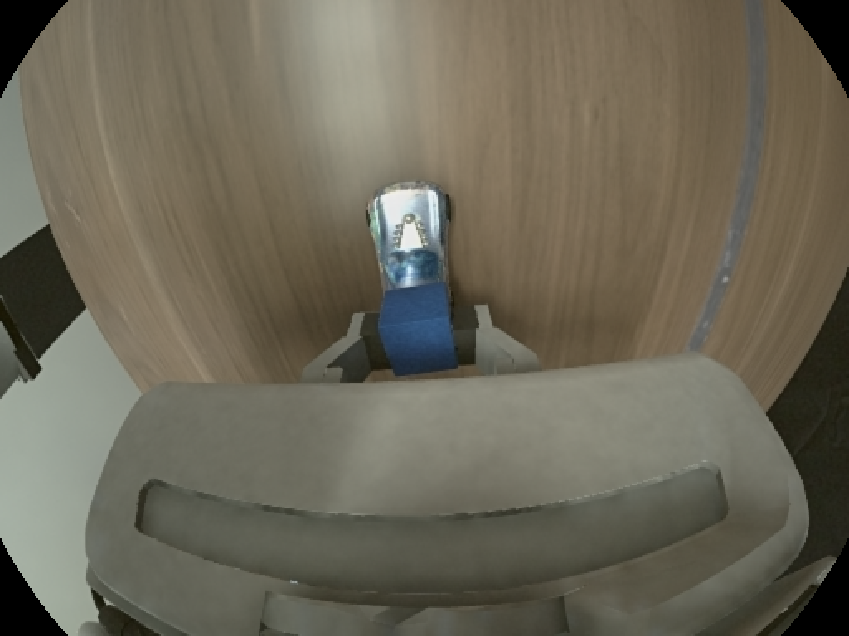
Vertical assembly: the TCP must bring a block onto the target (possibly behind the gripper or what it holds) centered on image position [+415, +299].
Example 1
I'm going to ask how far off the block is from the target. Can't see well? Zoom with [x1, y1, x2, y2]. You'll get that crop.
[350, 220, 520, 390]
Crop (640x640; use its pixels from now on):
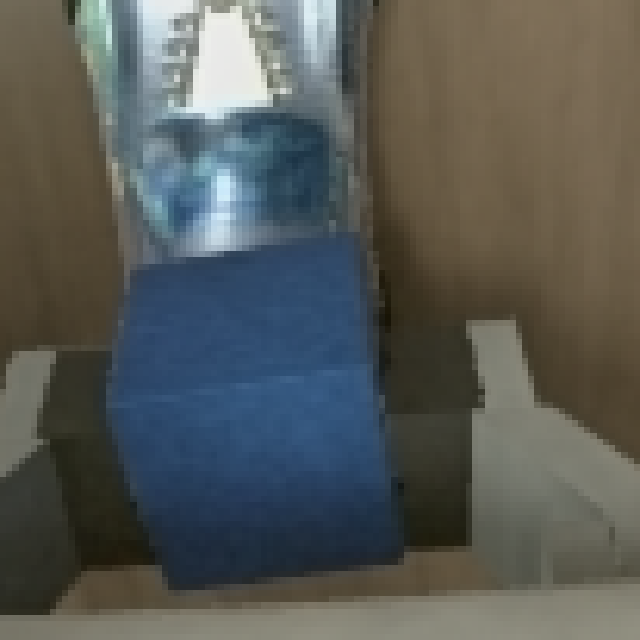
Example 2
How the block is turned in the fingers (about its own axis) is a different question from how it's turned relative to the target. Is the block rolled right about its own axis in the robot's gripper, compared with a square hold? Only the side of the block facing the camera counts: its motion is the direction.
No
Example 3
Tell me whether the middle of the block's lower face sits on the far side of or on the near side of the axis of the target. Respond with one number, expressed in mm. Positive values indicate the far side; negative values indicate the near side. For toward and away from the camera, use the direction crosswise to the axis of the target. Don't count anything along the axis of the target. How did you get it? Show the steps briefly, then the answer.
Leading end at x=265, y=341, target at x=247, y=301
Gap along the axis ≈ 2.0 mm
Pushed straight on, it lands at x=265, y=331
Its miss has a component of 30.4 px to the far side
Scale that way ≈ 7.49 px/mm
Offset = 30.4 / 7.49 = 4.1 mm
Answer: +4.1
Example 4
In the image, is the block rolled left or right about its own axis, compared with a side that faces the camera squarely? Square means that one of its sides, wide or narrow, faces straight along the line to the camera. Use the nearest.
Left
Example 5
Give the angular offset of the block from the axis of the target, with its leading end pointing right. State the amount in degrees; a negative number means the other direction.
0
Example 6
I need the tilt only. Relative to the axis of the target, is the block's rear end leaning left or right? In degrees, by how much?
0 degrees
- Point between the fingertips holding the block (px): x=268, y=380
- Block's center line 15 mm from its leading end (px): x=263, y=426
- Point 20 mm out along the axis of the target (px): x=244, y=413
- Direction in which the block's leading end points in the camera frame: [0.00, -0.59, 0.81]
